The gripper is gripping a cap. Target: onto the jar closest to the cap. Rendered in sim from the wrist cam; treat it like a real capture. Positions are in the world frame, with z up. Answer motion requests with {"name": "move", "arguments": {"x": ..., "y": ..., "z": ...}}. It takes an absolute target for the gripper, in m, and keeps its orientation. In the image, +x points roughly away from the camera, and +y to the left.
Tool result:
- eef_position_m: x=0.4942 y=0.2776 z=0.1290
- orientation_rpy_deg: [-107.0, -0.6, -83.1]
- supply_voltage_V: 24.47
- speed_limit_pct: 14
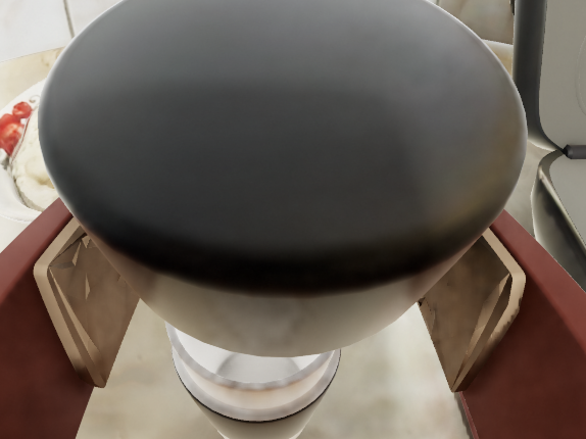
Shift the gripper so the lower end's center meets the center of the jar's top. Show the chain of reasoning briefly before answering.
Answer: Now at x=0.4942 y=0.2776 z=0.1290
Move by x=0.0013 y=0.0051 z=-0.0387
x: 0.4942 + 0.0013 = 0.4955
y: 0.2776 + 0.0051 = 0.2827
z: 0.1290 - 0.0387 = 0.0903
=> {"name": "move", "arguments": {"x": 0.4955, "y": 0.2827, "z": 0.0903}}

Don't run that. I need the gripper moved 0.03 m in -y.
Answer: {"name": "move", "arguments": {"x": 0.4942, "y": 0.2476, "z": 0.1290}}
